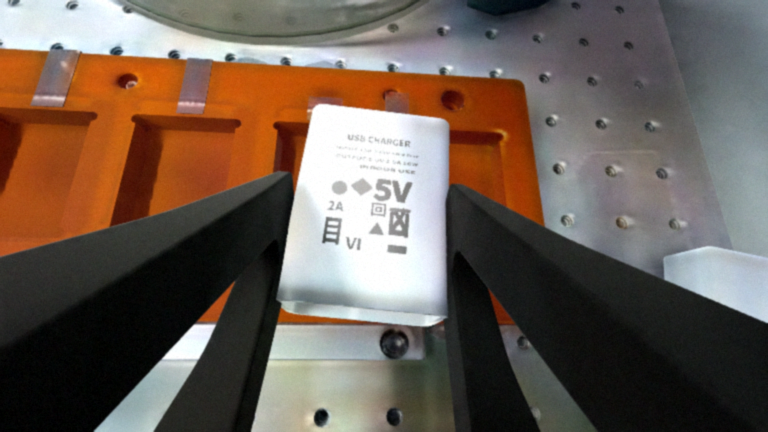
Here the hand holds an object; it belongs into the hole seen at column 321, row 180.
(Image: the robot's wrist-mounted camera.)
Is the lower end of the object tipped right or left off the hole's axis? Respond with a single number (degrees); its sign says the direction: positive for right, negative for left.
0.2
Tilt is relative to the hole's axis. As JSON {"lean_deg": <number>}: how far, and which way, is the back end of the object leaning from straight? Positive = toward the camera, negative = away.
{"lean_deg": -3.4}
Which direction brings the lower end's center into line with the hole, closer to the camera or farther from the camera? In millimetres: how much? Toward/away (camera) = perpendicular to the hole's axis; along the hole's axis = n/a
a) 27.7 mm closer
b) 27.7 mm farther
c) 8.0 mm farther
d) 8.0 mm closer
b
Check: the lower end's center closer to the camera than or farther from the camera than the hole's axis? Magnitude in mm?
Closer, 27.7 mm
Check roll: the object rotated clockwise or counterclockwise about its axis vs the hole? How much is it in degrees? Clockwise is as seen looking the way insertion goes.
Clockwise, 5.0°
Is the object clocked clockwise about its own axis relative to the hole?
Yes
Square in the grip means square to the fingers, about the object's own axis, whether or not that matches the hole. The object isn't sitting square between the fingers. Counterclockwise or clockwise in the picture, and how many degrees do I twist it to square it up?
Counterclockwise, 2.4°
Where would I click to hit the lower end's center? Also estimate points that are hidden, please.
(368, 232)
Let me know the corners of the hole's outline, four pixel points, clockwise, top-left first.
(273, 120), (376, 125), (374, 246), (259, 243)
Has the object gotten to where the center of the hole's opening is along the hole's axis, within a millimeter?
No
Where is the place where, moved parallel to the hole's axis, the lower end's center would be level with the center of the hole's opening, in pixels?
(364, 253)
